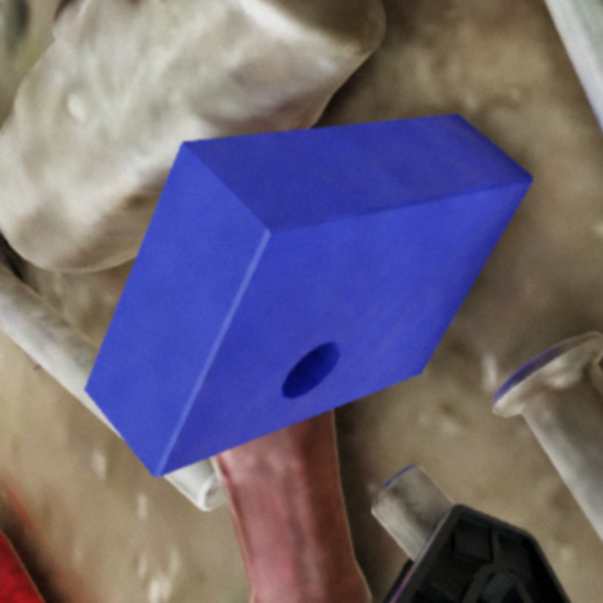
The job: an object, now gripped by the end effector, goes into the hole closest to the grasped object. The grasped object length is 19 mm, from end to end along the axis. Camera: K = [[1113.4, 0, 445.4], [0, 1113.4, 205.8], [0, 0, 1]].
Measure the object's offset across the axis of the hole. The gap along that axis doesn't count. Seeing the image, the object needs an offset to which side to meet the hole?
The right

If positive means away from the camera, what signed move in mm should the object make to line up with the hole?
-2.5 mm

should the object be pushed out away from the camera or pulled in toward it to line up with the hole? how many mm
pulled in toward the camera, 2.5 mm

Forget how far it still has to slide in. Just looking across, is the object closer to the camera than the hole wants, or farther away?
farther away
